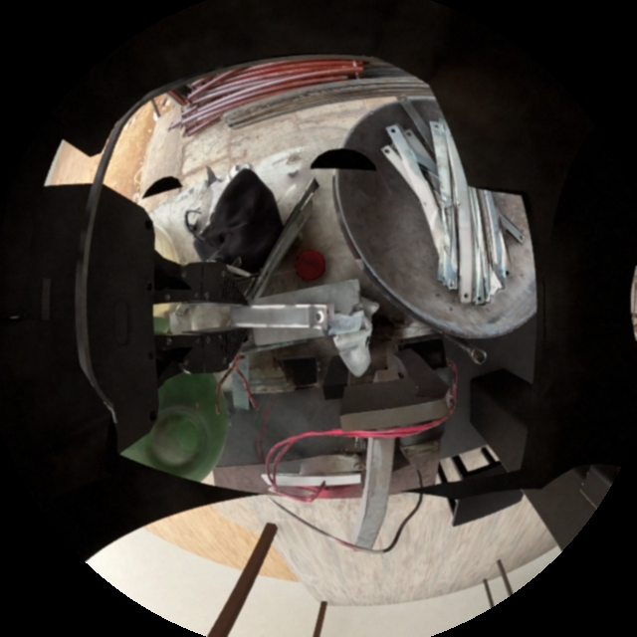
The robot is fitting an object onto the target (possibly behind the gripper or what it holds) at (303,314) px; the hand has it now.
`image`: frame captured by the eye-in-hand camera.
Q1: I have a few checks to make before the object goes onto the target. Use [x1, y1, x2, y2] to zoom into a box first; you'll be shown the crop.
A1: [200, 230, 410, 440]
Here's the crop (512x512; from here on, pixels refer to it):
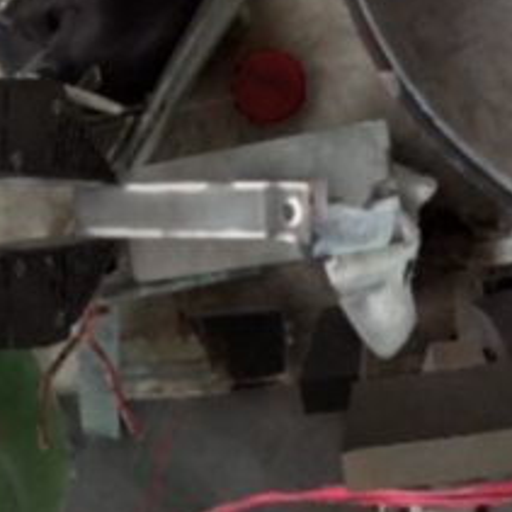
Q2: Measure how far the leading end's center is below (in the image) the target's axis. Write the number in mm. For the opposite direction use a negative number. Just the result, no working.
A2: -6
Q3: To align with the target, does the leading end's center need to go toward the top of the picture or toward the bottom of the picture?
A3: Down
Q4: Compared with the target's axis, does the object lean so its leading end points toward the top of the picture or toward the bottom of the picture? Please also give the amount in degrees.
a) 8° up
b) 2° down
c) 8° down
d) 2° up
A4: d
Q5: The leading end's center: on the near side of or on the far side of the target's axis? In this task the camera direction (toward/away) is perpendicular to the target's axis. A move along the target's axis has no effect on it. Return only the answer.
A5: Far side
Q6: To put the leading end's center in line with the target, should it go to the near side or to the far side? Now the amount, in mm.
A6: Near side, 12 mm
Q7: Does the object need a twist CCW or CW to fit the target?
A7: It needs a 9° twist CCW.
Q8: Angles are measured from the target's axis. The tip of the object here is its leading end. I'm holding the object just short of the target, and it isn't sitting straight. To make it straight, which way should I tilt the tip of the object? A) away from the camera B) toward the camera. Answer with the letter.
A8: B
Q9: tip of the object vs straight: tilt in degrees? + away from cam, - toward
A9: +8°
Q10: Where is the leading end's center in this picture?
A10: (218, 200)
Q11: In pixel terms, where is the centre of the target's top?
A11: (252, 205)
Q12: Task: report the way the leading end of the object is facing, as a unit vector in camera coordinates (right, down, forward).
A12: [0.03, -0.09, 1.00]
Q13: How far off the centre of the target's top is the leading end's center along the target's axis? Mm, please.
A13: Can't tell exactly from nearly end-on: roughly 0 to 21 mm. A side view would help.
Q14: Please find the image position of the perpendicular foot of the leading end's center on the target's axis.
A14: (247, 207)
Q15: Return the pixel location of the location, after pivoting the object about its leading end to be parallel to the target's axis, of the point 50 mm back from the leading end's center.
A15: (176, 208)
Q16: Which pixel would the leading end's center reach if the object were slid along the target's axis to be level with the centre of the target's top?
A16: (224, 199)
